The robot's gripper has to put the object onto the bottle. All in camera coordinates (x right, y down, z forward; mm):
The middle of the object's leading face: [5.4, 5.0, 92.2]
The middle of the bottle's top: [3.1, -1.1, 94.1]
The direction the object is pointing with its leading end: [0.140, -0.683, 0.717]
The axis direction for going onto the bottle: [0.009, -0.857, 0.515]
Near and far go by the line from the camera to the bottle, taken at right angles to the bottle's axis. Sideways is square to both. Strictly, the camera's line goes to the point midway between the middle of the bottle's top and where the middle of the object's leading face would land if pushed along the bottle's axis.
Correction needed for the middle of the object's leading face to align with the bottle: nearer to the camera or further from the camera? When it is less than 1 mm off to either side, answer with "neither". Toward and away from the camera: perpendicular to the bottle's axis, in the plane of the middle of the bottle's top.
Nearer

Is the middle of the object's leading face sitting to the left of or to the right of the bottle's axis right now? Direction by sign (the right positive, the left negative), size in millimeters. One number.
2

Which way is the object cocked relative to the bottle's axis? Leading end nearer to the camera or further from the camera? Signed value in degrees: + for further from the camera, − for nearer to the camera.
16

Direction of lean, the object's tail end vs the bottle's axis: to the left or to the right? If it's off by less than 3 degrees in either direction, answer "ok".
Left
